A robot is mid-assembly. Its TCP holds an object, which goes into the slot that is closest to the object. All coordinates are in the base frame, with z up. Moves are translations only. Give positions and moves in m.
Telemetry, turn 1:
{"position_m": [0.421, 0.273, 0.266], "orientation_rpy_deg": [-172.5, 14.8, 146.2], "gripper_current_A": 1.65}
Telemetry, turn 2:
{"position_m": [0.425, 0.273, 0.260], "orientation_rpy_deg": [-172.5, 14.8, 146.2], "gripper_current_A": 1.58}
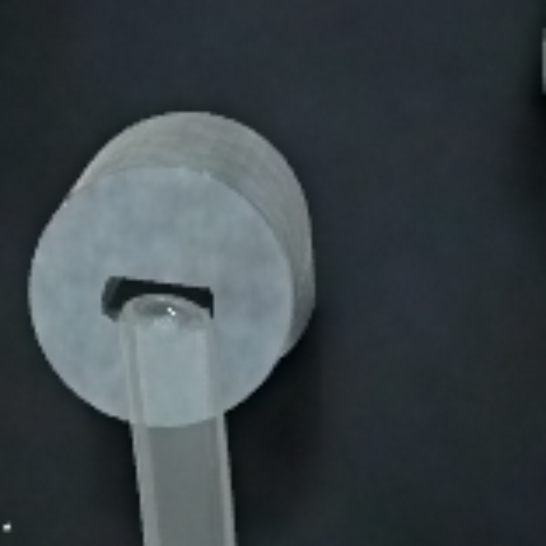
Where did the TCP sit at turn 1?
[0.421, 0.273, 0.266]
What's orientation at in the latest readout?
[-172.5, 14.8, 146.2]
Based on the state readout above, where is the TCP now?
[0.425, 0.273, 0.260]
